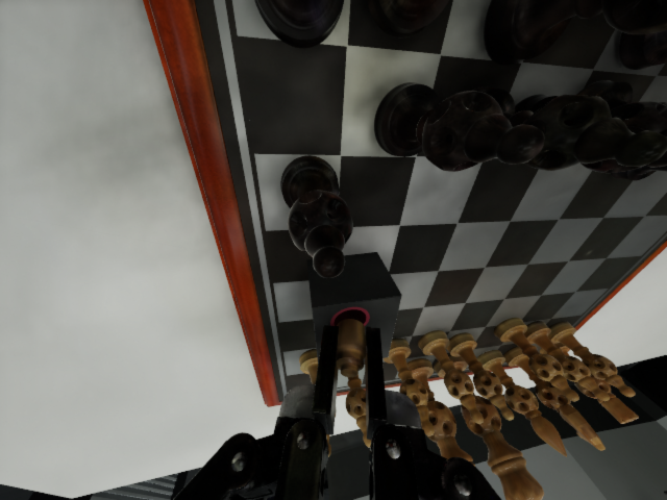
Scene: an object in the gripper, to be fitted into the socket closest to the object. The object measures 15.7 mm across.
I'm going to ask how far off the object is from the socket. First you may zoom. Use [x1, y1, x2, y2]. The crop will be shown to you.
[300, 270, 410, 380]
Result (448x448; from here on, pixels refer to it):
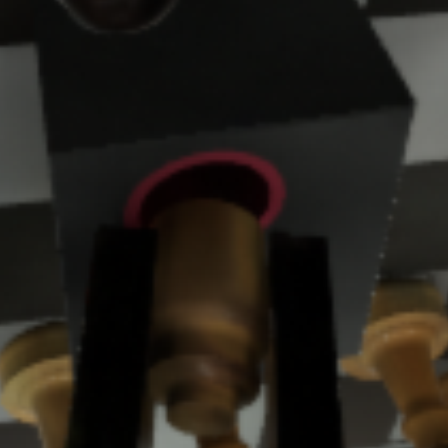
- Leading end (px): (206, 231)
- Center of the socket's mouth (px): (205, 207)
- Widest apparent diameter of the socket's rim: 135 px
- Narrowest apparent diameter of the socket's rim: 83 px
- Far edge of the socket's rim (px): (215, 245)
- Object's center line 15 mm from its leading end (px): (203, 345)
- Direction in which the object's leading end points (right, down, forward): [0.09, -0.57, 0.81]
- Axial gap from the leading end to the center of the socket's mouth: 2.0 mm
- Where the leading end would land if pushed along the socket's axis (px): (203, 218)

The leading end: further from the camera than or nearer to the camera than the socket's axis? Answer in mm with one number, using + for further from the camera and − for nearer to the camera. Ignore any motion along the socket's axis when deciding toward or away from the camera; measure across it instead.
2.2

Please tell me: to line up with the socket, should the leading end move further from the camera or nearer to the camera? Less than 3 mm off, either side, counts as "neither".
neither

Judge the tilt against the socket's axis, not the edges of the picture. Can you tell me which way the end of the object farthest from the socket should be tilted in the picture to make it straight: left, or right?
Right
